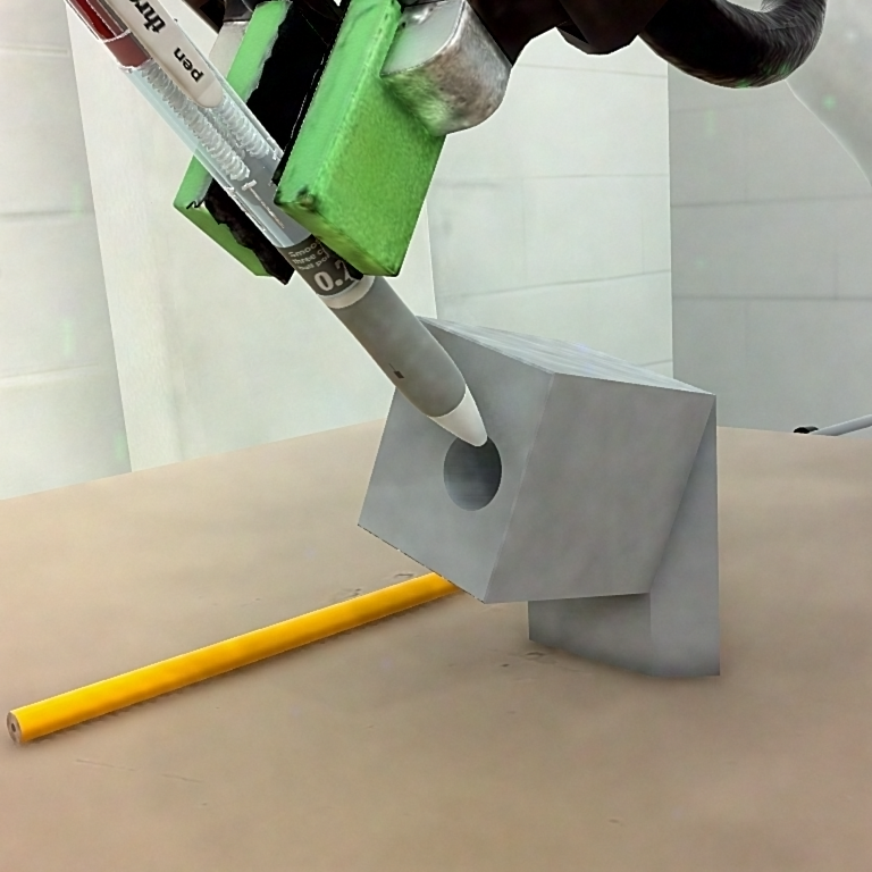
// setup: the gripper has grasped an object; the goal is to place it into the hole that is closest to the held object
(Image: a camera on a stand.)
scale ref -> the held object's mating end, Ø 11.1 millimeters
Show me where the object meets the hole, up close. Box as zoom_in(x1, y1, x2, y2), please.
zoom_in(350, 290, 630, 570)
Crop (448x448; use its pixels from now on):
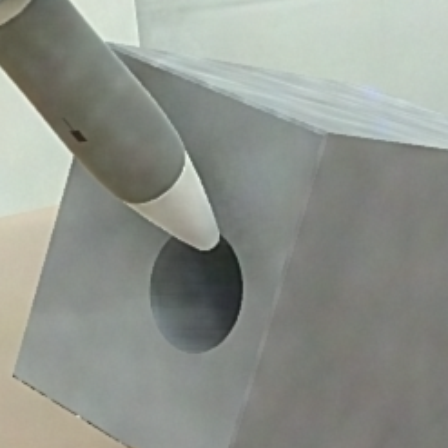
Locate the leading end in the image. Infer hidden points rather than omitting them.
(208, 239)
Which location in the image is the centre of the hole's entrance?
(195, 289)
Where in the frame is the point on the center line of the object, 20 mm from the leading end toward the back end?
(132, 150)
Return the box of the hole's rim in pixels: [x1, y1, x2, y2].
[149, 226, 242, 353]
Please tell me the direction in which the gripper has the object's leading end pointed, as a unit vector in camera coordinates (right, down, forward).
[0.46, 0.52, 0.72]
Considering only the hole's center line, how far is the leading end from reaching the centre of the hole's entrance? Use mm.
2.4 mm
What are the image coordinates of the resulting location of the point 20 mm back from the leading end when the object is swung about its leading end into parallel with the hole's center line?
(91, 231)
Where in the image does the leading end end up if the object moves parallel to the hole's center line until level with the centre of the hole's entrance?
(221, 240)
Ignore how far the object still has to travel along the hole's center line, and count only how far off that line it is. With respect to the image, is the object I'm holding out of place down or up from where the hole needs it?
up
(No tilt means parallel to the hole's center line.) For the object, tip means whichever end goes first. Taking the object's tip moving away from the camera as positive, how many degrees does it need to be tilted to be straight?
-10°
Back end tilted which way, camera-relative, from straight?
Toward the camera.
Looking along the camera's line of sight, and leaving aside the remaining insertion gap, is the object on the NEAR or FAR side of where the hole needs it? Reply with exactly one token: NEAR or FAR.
NEAR
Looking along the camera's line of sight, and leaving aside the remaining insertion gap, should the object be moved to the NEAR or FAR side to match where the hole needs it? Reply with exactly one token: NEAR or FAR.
FAR
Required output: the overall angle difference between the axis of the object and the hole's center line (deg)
30 degrees
